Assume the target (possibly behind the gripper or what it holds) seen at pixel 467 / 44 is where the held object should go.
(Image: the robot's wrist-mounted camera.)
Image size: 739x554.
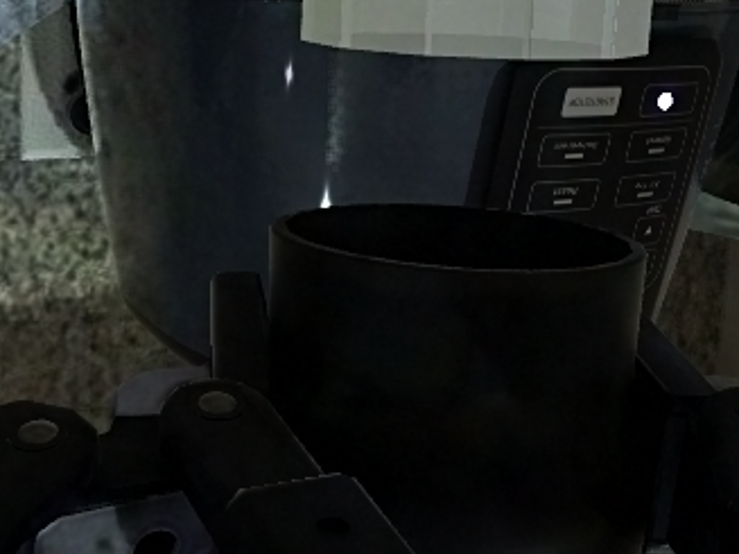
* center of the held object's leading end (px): (453, 230)
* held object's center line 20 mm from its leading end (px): (445, 383)
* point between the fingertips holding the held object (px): (408, 325)
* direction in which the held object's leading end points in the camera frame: [0.03, -0.99, -0.11]
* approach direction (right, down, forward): [0.03, -0.99, -0.16]
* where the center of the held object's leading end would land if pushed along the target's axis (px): (465, 43)
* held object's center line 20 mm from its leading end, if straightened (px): (444, 380)

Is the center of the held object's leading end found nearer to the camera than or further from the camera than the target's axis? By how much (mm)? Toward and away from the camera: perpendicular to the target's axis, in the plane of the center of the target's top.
Unclear from this view: probably between 11 mm nearer and 6 mm further. I'd look again from closer, or from another side.

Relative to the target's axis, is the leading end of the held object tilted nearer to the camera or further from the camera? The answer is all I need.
further

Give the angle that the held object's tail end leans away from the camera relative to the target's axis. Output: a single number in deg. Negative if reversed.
-3
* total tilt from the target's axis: 3 deg
